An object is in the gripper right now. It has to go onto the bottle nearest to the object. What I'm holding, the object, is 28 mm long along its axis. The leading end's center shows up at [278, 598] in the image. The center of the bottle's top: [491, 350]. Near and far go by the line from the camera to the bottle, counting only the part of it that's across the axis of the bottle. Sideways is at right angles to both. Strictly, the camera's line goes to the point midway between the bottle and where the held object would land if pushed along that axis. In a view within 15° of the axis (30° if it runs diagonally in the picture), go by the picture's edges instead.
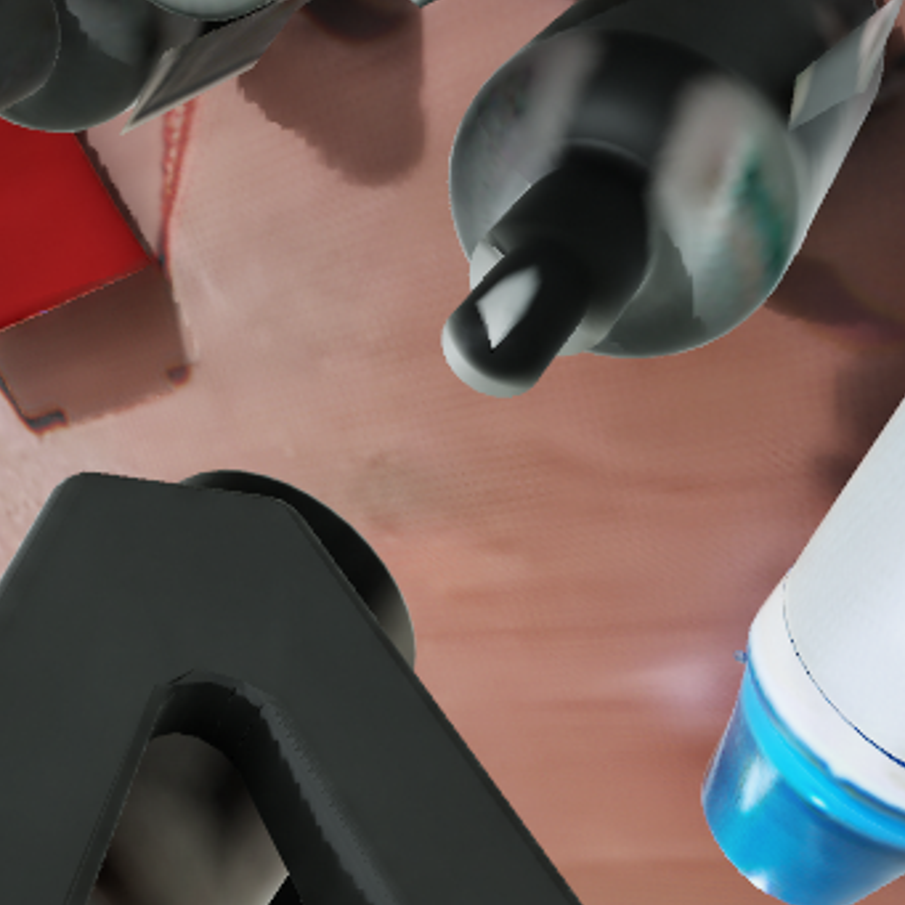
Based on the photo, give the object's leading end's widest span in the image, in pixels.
316 px

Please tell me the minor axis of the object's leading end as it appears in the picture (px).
201 px

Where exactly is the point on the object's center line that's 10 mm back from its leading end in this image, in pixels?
[197, 695]

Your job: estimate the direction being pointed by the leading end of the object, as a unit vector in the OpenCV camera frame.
[0.53, -0.42, 0.74]

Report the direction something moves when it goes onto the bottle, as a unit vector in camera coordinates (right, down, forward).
[0.52, -0.43, 0.74]

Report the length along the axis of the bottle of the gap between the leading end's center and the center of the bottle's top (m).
0.033 m

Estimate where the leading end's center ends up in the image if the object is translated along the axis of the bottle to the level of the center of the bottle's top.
[471, 362]

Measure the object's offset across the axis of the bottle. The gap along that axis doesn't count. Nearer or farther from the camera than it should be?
farther

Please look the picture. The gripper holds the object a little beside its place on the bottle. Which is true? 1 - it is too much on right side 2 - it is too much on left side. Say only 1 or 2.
2

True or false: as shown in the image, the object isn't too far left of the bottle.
False
